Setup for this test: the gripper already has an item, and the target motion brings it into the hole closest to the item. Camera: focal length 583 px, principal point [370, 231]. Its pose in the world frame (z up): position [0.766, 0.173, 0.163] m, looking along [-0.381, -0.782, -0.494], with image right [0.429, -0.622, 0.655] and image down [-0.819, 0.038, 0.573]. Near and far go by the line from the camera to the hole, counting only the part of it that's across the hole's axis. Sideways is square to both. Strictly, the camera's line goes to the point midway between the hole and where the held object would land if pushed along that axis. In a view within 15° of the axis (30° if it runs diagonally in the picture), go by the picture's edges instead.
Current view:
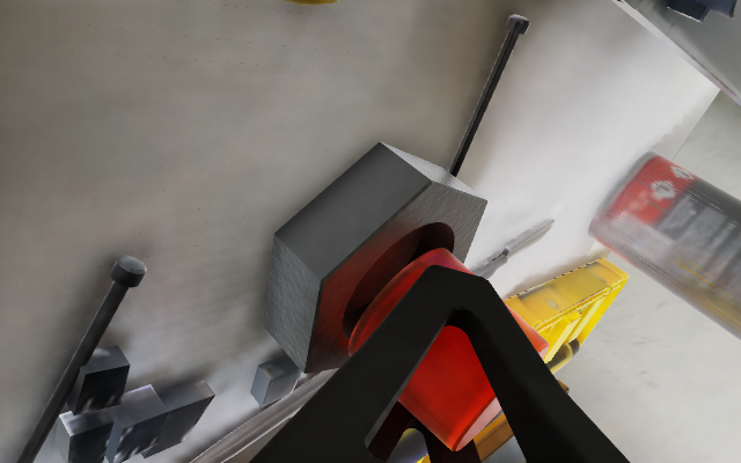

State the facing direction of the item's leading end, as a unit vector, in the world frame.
[0.04, 0.08, -1.00]
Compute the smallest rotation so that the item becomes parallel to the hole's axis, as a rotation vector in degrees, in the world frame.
[-5, 2, 0]
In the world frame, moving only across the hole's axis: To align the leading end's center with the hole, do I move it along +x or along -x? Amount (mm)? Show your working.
Move toward the bottom of the picture ≈ -3.7 mm, along [-0.88, 0.48, 0.00]
Move to the far side ≈ -4.0 mm, along [-0.48, -0.88, 0.00]
x: -3.7 × -0.88 + -4.0 × -0.48 = 5.2 mm
So: 5.2 mm +x
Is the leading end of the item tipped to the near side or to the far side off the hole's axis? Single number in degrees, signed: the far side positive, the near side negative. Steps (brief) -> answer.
Leading end at [401, 304]
20 mm back along its center line: [460, 359]
If it were straight, that would be at [459, 358]
The difference has a component of 2.0 px to the far side
At about 1.13 px/mm, that's 2.0 / 1.13 = 1.8 mm
Its back end leans asin(1.8 / 20) = 5° that way, so its leading end points to the near side
So: -5
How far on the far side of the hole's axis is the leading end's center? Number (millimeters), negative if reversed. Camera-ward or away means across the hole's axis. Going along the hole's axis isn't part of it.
+4.0
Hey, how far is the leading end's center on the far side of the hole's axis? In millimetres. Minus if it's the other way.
+4.0
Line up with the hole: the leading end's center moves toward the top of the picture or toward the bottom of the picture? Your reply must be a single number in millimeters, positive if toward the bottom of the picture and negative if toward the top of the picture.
-3.7
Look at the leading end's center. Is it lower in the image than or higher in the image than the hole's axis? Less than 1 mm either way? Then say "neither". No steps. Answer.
Lower
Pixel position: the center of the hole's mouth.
[401, 284]
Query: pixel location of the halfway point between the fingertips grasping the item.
[438, 327]
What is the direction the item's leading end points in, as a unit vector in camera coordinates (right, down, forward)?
[-0.68, -0.60, 0.41]
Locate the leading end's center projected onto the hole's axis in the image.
[406, 289]
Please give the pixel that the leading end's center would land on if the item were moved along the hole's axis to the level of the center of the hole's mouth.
[396, 299]
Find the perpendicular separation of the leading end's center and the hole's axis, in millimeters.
5.4
